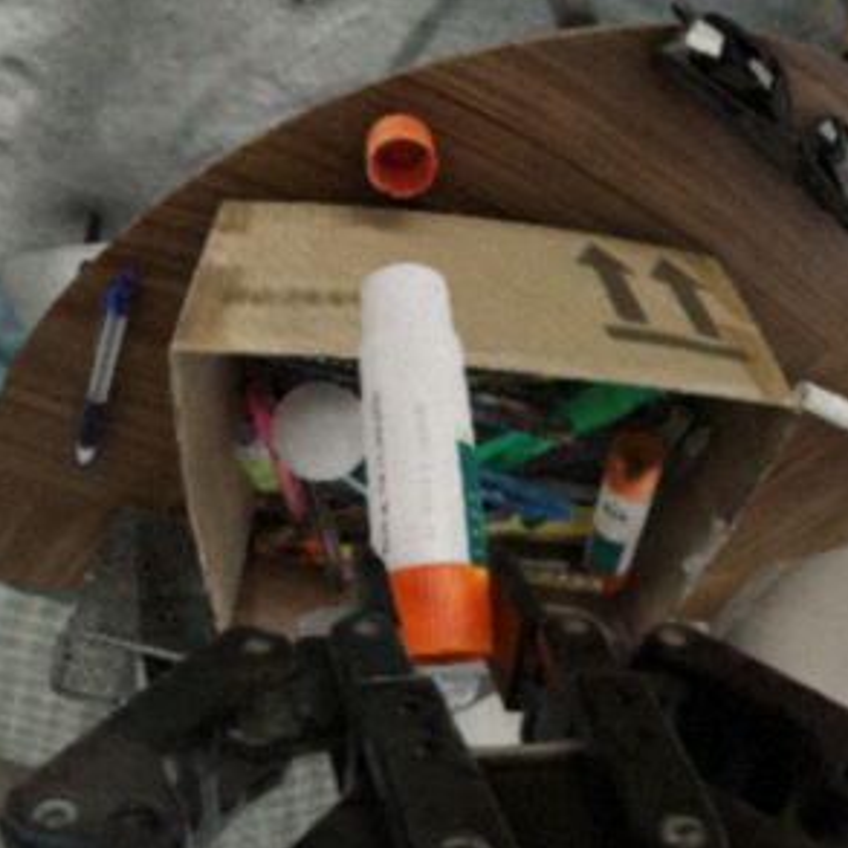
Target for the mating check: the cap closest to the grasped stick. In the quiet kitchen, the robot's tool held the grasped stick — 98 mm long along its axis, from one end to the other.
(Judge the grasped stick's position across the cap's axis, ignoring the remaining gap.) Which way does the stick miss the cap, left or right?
left

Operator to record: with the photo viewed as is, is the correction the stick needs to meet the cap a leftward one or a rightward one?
Rightward

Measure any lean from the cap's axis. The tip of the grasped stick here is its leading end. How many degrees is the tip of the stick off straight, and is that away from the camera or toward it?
20°, toward the camera

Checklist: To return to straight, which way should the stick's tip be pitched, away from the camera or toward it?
The tip should be pitched 20° away from the camera.

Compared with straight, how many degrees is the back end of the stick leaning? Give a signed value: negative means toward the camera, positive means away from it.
+20°

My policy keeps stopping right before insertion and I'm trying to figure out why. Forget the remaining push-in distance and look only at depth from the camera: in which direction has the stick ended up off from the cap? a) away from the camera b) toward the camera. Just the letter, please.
b
